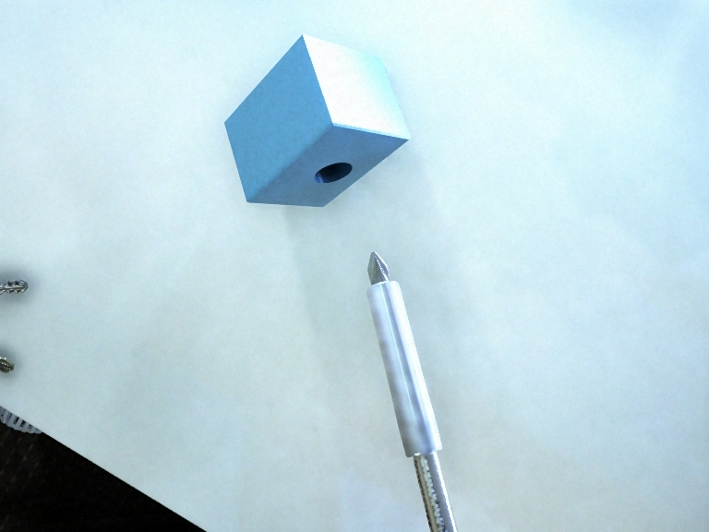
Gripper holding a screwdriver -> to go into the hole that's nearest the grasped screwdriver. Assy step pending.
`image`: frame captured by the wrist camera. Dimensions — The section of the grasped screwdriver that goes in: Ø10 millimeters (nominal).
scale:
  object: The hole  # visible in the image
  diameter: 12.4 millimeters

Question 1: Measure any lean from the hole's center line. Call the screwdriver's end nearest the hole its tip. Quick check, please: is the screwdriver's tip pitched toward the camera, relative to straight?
No
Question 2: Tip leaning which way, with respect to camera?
Away from the camera.
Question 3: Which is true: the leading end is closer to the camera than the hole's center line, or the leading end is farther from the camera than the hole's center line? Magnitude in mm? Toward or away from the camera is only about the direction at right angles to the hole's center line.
farther, 3 mm
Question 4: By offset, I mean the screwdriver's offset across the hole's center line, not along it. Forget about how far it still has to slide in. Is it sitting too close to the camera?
No
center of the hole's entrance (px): (333, 173)
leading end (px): (373, 252)
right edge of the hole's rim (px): (352, 166)
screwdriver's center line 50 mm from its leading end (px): (415, 418)
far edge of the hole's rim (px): (336, 180)
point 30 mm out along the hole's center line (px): (362, 261)
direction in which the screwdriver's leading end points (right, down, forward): [-0.22, -0.92, 0.31]
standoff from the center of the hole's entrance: 27 mm
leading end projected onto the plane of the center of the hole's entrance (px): (346, 172)
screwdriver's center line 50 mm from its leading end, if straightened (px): (428, 414)
